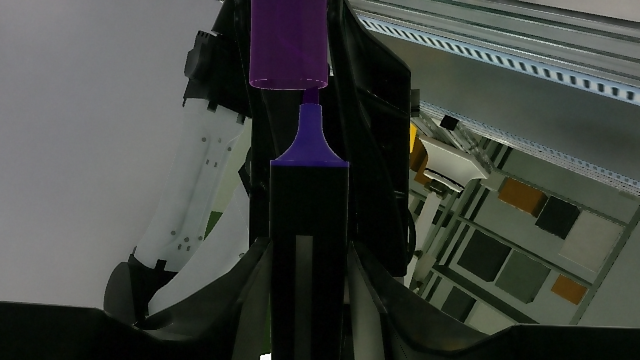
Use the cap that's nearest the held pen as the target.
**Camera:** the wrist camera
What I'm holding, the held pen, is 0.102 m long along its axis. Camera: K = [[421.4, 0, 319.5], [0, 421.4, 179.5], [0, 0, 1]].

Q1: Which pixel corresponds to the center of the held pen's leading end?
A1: (311, 86)
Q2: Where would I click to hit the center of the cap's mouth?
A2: (288, 84)
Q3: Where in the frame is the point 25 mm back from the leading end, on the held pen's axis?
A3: (310, 158)
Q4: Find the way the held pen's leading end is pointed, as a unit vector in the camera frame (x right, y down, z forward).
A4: [0.02, -1.00, -0.04]
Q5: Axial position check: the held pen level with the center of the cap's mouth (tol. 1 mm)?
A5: Yes
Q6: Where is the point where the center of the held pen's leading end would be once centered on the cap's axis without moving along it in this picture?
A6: (288, 85)
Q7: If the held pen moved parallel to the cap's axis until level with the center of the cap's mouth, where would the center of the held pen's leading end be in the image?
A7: (311, 85)
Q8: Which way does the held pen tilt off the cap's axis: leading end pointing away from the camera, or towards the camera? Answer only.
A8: Towards
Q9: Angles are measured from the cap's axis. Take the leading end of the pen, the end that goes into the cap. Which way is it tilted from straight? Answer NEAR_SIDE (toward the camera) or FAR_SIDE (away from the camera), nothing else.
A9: NEAR_SIDE
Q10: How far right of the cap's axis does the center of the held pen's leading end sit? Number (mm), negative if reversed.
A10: 7.9
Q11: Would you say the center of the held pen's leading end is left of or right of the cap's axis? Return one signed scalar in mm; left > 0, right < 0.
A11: -7.9
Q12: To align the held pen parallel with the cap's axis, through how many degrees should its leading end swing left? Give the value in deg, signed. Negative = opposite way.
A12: 0.3
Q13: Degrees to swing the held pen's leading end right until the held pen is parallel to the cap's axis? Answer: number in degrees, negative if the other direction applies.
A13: -0.3
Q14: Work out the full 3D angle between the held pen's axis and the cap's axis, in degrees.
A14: 3.1
